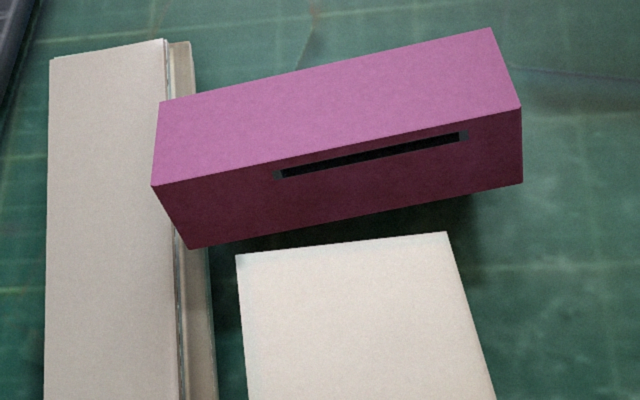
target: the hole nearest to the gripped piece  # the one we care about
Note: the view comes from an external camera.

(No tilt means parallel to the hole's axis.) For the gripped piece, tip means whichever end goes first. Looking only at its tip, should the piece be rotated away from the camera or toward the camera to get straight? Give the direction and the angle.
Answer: Away from the camera, 3°
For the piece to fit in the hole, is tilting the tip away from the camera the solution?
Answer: Yes
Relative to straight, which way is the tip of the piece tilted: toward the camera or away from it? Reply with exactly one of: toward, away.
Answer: toward
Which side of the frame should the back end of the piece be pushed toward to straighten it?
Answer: Left
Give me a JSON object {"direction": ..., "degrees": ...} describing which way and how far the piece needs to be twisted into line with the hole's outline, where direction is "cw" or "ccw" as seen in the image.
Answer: {"direction": "ccw", "degrees": 11}
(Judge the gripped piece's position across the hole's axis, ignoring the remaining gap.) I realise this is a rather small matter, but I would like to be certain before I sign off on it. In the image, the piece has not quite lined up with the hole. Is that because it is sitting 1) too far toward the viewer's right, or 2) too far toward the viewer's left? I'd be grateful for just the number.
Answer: 2
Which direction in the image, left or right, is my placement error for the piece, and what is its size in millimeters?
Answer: Left, 8.8 mm
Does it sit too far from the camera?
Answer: No.
